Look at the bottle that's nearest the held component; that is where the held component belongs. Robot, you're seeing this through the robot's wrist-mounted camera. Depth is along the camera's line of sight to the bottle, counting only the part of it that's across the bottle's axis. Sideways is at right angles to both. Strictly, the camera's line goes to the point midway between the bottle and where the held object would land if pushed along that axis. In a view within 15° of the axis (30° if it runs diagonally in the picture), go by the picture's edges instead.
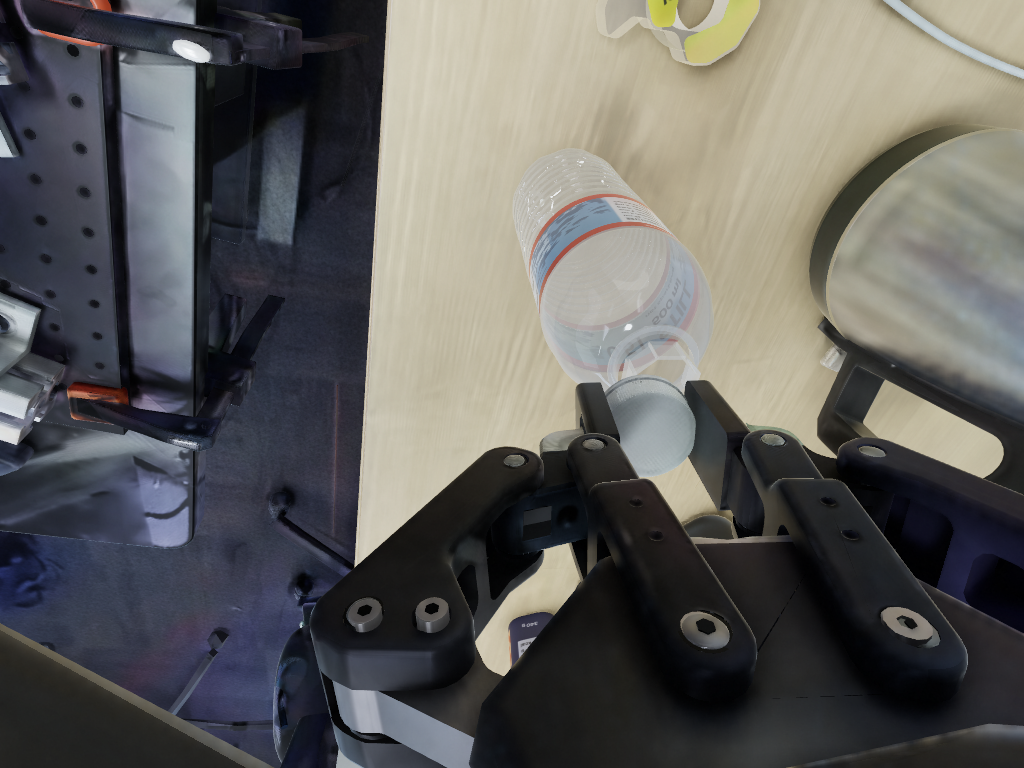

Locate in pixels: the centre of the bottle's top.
(663, 385)
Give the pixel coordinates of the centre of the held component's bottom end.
(640, 418)
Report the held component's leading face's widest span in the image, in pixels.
97 px
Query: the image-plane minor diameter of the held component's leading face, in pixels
84 px
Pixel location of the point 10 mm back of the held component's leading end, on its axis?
(647, 433)
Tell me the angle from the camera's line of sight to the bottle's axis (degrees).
40.4 degrees
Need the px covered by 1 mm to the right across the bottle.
3.3
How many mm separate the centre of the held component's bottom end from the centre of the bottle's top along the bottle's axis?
9 mm
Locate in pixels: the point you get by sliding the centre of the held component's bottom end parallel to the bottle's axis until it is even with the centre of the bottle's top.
(632, 400)
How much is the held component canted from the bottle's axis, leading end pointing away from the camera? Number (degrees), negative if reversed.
+14.8
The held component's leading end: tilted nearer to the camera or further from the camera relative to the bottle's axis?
Further
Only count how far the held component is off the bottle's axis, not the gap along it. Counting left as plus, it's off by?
11 mm
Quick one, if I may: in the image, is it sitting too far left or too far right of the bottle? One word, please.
left
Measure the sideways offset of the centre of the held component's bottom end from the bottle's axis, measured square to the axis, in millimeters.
11 mm
